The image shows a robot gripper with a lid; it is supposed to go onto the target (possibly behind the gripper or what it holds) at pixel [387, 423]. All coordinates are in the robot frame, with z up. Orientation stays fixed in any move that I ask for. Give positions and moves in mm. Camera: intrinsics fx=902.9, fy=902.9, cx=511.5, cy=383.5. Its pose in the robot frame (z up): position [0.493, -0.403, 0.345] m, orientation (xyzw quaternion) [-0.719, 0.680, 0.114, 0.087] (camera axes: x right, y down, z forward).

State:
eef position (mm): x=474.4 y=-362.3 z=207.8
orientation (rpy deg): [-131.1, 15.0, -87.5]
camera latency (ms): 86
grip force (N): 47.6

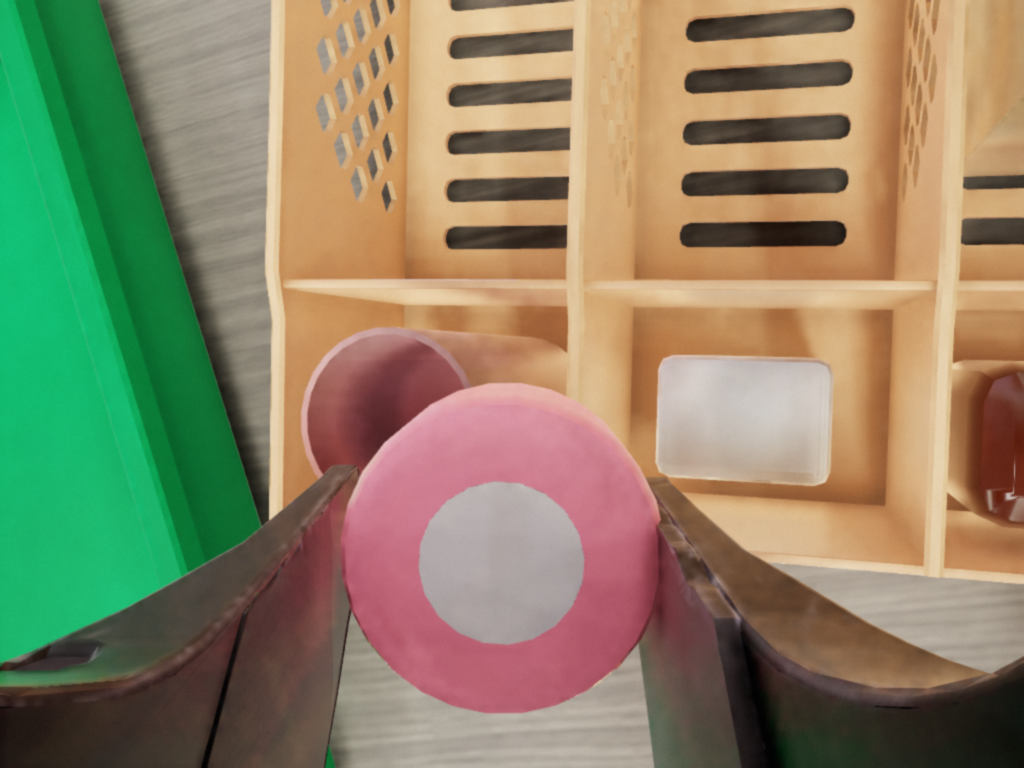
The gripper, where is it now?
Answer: x=474.4 y=-362.3 z=207.8
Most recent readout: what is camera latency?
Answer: 86 ms
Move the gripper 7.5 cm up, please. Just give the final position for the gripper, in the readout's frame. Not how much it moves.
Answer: x=474.4 y=-362.3 z=282.8
